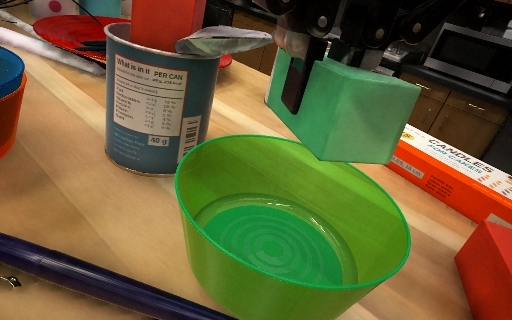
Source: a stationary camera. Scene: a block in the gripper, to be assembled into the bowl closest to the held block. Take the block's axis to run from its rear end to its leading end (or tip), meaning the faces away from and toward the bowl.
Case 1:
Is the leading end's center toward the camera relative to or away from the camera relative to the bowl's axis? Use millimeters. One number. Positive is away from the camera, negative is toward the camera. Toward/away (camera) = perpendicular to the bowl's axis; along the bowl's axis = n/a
24.7
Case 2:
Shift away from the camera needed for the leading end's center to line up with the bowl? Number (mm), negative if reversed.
-24.7
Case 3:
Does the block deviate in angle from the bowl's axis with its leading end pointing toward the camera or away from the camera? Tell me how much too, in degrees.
Toward, 3°
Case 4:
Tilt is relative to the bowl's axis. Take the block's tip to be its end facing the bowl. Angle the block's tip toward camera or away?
away
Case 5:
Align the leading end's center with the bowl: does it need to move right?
No
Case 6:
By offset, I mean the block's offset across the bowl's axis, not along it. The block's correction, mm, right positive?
-2.0 mm
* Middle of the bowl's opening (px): (293, 189)
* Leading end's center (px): (318, 131)
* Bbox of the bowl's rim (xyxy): [178, 135, 408, 285]
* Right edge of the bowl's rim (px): (407, 231)
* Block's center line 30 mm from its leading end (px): (335, 76)
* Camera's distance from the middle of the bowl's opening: 16.6 cm
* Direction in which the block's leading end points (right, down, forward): [-0.20, 0.88, 0.43]
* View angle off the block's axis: 72°
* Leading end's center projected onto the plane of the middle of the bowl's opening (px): (304, 169)
